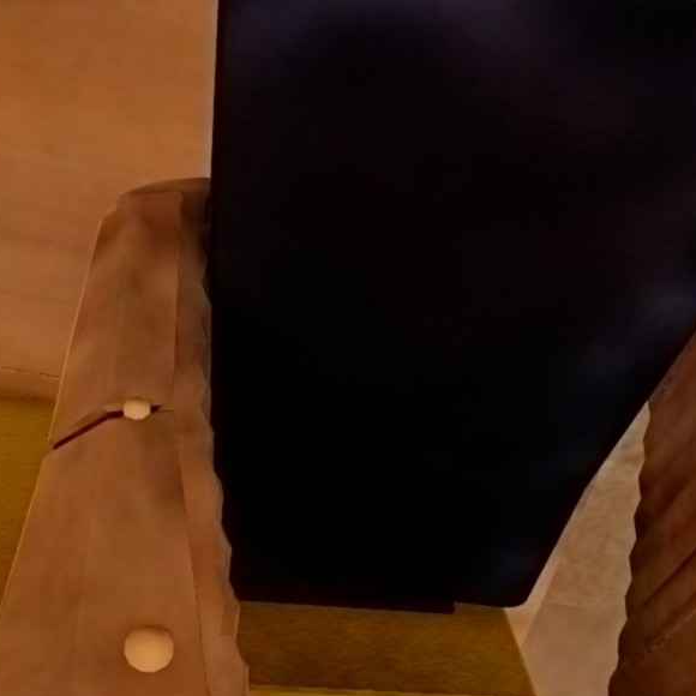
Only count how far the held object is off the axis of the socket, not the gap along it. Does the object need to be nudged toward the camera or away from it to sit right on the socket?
Away from it
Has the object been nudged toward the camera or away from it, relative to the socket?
Toward it
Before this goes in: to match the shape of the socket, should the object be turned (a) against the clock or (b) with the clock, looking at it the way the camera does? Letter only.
a
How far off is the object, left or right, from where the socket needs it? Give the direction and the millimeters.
18.2 mm right
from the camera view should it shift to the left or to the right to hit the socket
to the left
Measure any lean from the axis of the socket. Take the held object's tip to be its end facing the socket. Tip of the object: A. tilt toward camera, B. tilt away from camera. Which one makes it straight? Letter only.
A
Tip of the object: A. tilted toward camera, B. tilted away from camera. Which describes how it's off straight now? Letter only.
B
